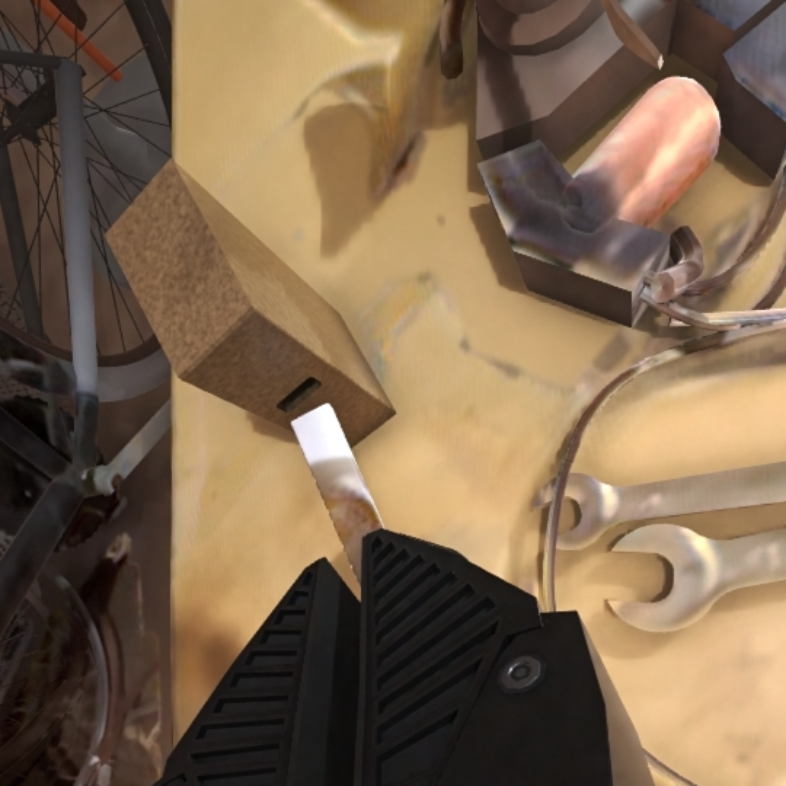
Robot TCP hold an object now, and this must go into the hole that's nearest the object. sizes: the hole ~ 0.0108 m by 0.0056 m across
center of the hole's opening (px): [299, 395]
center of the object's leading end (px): [311, 416]
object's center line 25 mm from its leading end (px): [356, 518]
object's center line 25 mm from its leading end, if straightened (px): [365, 513]
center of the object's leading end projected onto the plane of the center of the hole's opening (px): [297, 389]
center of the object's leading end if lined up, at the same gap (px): [313, 421]
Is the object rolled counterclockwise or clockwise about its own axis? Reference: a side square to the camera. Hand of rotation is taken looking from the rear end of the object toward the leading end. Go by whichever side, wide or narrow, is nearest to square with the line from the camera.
counterclockwise
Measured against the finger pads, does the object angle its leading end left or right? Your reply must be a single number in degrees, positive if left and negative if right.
+1
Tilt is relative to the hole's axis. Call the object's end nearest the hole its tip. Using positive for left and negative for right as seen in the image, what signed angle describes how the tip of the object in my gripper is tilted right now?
-5°
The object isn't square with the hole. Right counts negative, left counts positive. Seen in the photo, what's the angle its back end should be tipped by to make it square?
-5°
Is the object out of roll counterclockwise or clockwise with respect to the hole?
clockwise
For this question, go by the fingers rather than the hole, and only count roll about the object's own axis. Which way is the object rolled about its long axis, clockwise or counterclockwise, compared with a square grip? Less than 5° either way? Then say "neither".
clockwise
